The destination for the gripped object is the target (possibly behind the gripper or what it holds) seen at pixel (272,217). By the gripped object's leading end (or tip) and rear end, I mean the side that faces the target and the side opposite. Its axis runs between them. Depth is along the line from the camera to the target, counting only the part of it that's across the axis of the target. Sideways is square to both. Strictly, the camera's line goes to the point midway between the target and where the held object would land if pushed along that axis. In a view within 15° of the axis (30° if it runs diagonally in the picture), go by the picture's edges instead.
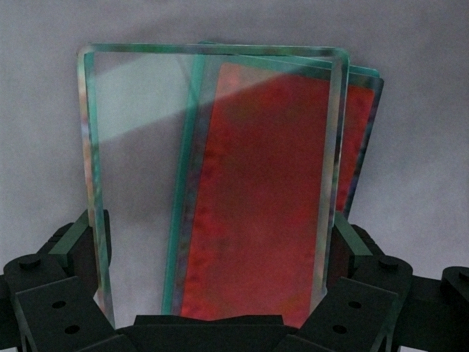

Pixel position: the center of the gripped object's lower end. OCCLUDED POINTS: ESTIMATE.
(212, 239)

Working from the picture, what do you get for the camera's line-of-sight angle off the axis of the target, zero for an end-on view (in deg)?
33°

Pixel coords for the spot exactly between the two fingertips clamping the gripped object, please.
(214, 231)

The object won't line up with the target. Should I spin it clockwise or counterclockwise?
Spin it 9° clockwise.

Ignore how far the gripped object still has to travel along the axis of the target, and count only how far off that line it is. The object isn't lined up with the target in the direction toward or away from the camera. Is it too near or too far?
Too near

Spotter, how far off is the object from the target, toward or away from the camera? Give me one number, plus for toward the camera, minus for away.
+18 mm

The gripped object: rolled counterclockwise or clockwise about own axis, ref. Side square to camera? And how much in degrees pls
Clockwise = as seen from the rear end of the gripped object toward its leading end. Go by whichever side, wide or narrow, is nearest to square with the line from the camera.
Counterclockwise, 1°

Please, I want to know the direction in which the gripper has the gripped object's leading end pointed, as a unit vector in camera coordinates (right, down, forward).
[-0.04, -0.32, 0.95]

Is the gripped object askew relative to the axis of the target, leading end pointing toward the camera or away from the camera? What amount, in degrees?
Away, 7°

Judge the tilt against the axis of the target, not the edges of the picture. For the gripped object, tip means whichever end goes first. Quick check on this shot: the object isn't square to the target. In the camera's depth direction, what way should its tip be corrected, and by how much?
Toward the camera, 7°

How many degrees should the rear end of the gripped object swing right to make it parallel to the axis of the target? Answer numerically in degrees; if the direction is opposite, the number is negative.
10

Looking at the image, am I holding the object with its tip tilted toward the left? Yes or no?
No

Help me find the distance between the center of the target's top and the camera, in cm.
17.0 cm
